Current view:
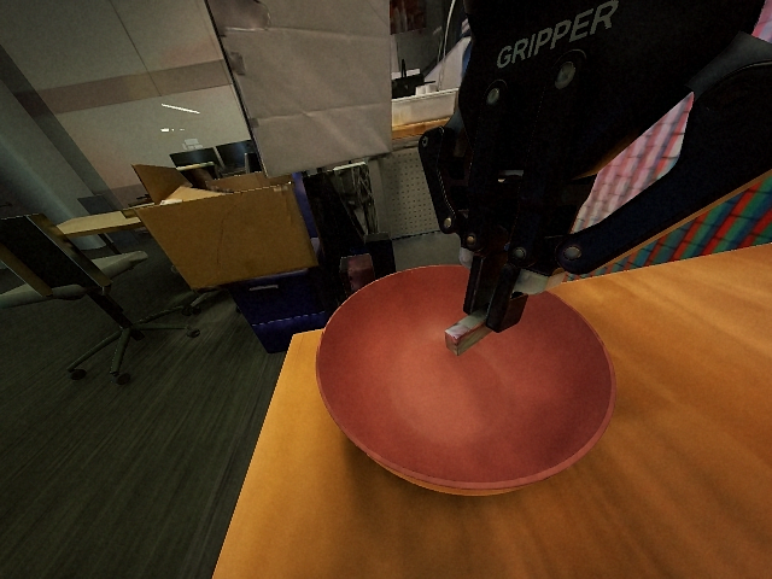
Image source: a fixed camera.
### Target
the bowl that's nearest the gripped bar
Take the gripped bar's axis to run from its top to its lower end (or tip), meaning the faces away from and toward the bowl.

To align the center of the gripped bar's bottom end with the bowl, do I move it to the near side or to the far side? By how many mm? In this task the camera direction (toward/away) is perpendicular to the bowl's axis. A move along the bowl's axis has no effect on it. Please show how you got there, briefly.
Lower end at (487, 326), bowl at (442, 325)
Gap along the axis ≈ 6.9 mm
Pushed straight in, it lands at (486, 334)
Its miss has a component of 5.1 px to the near side
Scale that way ≈ 1.09 px/mm
Offset = 5.1 / 1.09 = 4.7 mm
So: far side, 4.7 mm
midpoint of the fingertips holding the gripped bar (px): (489, 316)
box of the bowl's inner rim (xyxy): [318, 265, 611, 480]
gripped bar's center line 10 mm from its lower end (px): (487, 313)
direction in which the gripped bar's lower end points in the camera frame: [0.22, 0.82, 0.53]
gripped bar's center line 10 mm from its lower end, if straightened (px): (488, 313)
